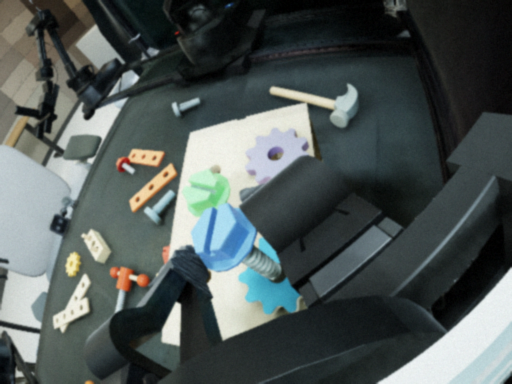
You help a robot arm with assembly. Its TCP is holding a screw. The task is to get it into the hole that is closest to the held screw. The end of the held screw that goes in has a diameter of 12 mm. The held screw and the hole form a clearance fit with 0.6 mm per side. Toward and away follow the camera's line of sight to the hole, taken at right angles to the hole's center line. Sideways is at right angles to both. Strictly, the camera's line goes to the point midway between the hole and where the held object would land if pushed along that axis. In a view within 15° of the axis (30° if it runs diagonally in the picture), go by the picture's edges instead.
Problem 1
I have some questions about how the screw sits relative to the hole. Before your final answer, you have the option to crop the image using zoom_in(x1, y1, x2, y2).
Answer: zoom_in(220, 220, 320, 320)
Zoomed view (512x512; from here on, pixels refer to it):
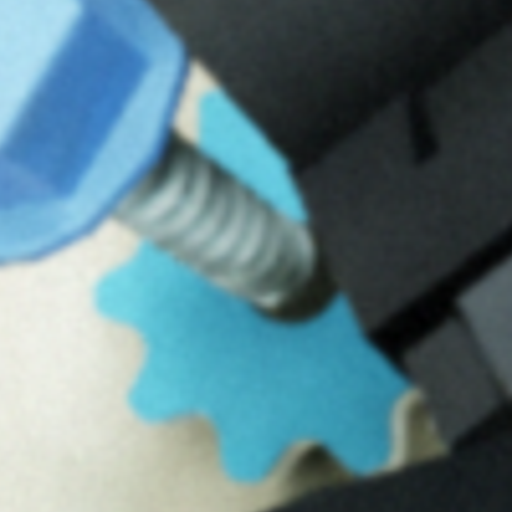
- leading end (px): [278, 263]
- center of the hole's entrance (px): [292, 271]
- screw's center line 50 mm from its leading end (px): [23, 81]
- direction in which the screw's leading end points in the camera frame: [0.52, 0.56, 0.65]
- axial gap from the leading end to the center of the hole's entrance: 5.7 mm
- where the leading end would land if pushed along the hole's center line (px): [291, 271]

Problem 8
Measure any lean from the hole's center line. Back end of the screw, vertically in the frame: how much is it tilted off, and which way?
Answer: 3.7°, up

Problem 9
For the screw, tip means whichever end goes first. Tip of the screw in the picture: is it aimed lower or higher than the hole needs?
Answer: lower

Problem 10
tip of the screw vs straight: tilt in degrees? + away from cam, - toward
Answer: -15.2°
